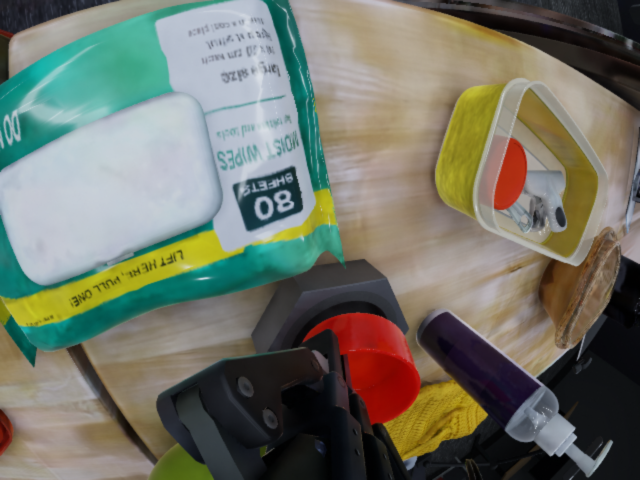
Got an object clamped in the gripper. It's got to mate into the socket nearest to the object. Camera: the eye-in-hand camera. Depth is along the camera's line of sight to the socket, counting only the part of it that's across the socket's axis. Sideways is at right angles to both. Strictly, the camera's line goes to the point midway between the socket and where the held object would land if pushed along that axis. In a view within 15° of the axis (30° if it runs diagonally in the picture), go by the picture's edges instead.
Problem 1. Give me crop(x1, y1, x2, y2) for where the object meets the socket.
crop(250, 200, 460, 410)
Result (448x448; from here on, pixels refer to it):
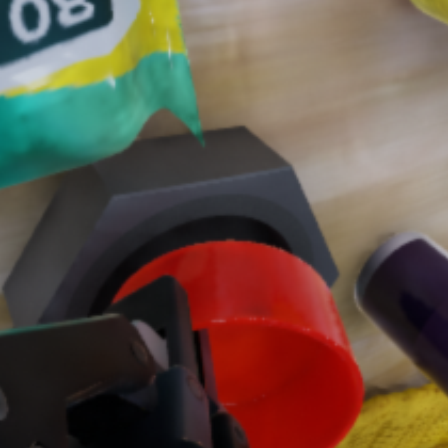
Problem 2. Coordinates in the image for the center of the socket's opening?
(196, 314)
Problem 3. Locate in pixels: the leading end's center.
(221, 330)
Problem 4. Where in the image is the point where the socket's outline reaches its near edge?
(146, 242)
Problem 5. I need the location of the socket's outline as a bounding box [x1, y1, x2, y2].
[84, 215, 296, 396]
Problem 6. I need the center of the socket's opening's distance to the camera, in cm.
22.9 cm
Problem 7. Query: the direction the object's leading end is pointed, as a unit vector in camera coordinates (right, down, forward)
[0.02, -0.38, 0.93]
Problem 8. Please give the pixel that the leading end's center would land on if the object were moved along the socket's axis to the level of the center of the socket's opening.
(195, 294)
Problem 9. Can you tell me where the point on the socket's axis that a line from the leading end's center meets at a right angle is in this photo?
(221, 349)
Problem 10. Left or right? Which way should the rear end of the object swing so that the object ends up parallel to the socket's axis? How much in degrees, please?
right, 19.6°
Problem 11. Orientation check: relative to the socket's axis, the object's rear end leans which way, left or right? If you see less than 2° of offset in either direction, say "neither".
left
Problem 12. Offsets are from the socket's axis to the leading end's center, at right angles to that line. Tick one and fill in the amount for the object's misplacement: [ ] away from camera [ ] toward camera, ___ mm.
Toward camera, 8.0 mm
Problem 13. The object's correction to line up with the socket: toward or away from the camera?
Away
